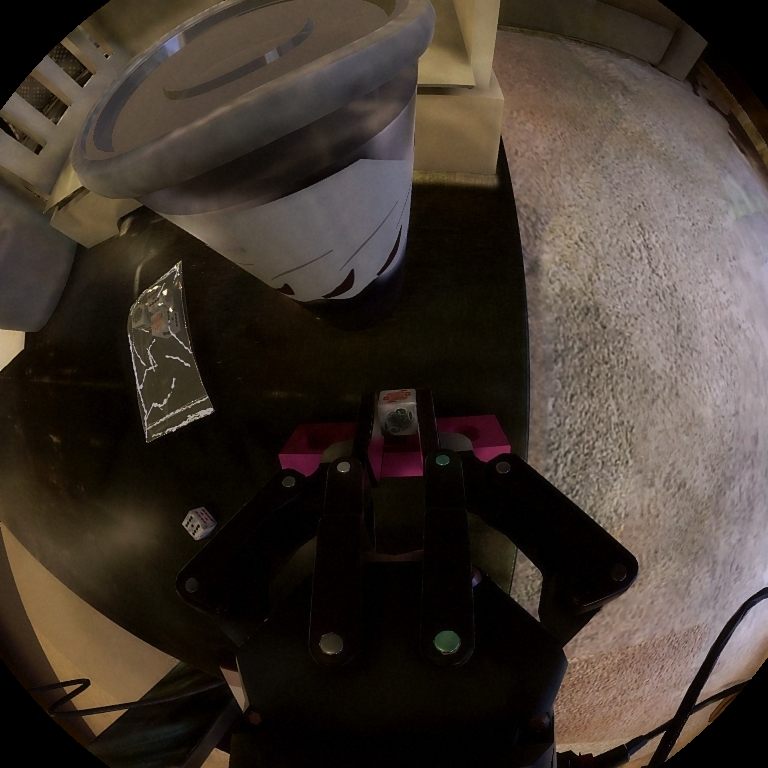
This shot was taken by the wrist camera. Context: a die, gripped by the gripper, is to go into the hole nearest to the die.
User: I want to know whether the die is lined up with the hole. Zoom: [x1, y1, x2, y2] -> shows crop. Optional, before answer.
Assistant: [330, 350, 460, 480]
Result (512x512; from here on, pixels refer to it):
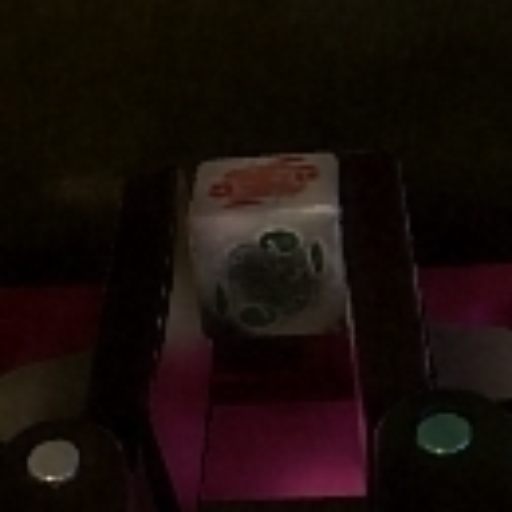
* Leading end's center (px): (277, 304)
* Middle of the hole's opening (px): (231, 344)
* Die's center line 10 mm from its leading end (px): (270, 225)
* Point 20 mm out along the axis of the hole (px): (216, 192)
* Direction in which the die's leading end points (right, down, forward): [0.11, 0.92, 0.36]
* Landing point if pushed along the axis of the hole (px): (282, 368)

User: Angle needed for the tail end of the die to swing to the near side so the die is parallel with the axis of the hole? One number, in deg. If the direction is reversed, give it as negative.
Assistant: -2

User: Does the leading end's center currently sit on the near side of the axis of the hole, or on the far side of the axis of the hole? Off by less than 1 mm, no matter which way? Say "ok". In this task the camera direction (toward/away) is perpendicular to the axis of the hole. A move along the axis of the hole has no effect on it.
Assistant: Near side

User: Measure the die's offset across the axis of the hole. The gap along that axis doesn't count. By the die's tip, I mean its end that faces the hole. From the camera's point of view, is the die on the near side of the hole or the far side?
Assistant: The near side.

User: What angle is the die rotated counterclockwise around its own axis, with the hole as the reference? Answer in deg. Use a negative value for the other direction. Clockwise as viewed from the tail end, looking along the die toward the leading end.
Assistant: 0

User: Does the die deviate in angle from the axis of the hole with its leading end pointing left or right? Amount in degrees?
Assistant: 1 degree right
